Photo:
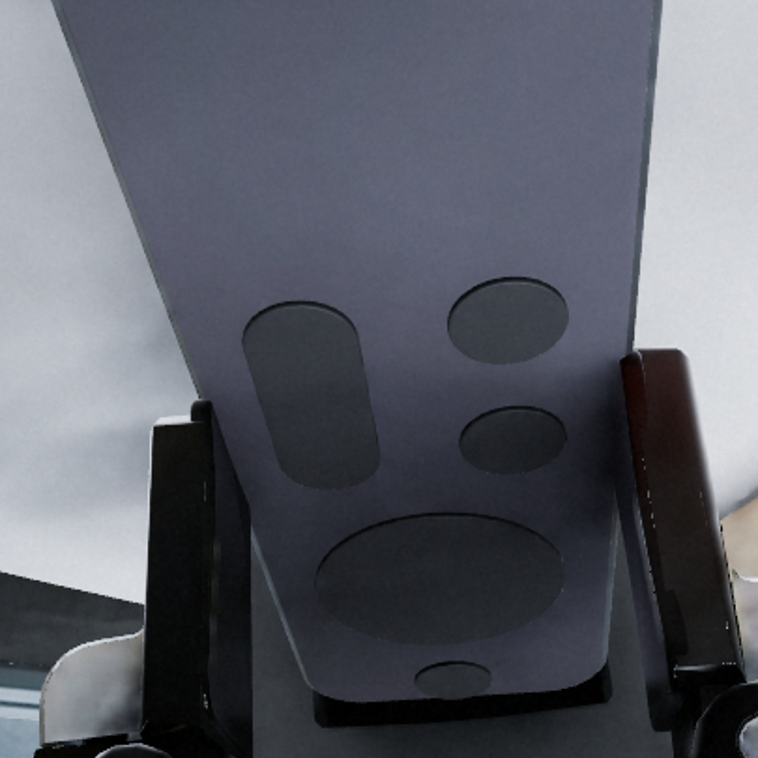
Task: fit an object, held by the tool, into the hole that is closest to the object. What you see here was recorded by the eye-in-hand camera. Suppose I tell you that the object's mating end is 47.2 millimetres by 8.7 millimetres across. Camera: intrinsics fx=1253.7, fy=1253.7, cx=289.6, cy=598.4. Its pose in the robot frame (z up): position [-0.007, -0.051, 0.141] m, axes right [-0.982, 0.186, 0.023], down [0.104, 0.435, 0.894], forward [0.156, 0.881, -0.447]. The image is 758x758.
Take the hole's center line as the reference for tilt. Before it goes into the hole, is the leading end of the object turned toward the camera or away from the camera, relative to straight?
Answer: toward
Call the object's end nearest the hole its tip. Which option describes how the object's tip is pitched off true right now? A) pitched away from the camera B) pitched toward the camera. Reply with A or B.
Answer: B
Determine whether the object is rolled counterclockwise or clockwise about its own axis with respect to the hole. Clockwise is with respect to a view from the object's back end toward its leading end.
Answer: Clockwise
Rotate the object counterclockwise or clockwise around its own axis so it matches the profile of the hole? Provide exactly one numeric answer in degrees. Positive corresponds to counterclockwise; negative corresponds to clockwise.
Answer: 2
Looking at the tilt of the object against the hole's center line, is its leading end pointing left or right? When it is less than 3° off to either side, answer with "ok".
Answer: ok
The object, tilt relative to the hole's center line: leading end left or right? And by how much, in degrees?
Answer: Left, 1°
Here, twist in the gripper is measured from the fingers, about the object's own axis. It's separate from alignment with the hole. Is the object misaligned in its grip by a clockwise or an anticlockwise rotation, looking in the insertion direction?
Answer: Clockwise
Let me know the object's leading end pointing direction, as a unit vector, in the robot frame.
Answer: [0.01, 1.00, 0.07]
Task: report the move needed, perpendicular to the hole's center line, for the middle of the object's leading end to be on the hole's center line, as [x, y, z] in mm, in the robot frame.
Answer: [-0.3, 0.0, 0.7]
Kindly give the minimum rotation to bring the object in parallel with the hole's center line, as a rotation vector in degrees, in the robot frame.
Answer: [-4, 0, 1]
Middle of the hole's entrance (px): (459, 690)
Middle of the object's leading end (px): (455, 678)
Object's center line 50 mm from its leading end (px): (430, 503)
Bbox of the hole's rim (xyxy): [312, 649, 612, 727]
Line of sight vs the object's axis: 27°
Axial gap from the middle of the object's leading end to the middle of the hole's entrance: 3.9 mm
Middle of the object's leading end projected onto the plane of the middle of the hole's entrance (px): (457, 686)
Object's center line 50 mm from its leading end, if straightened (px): (428, 528)
